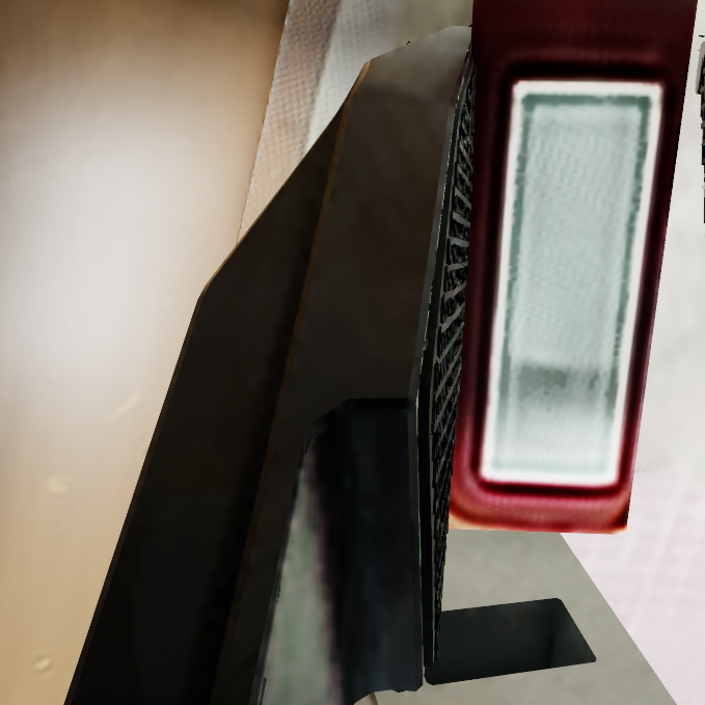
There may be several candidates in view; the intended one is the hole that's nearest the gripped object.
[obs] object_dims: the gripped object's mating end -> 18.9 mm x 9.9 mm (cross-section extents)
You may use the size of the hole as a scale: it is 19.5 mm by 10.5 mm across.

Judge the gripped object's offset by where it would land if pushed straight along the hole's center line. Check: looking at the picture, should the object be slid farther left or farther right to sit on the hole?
Farther left
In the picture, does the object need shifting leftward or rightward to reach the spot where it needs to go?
It needs shifting leftward.
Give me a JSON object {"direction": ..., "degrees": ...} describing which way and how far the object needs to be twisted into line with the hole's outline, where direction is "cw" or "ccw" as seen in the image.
{"direction": "ccw", "degrees": 22.6}
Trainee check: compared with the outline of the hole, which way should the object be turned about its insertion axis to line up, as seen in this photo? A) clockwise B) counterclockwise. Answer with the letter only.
B
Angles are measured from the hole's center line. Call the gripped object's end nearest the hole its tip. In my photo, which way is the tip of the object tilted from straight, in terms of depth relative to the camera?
Away from the camera
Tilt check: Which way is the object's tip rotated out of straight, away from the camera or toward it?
The tip is rotated 10.8° away from the camera.
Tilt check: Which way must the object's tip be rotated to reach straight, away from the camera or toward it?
The tip must be rotated 10.8° toward the camera.
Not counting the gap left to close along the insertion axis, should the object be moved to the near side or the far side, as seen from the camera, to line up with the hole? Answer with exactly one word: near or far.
near
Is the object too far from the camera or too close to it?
Too far from the camera, by 3 mm.
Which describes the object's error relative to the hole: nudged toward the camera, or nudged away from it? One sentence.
It's nudged away from the camera.
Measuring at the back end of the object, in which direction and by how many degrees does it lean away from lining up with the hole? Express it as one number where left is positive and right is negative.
+3.9°
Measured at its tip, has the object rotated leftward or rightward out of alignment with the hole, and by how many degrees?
Rightward, 3.9°
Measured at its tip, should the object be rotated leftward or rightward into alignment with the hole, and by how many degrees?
Leftward, 3.9°
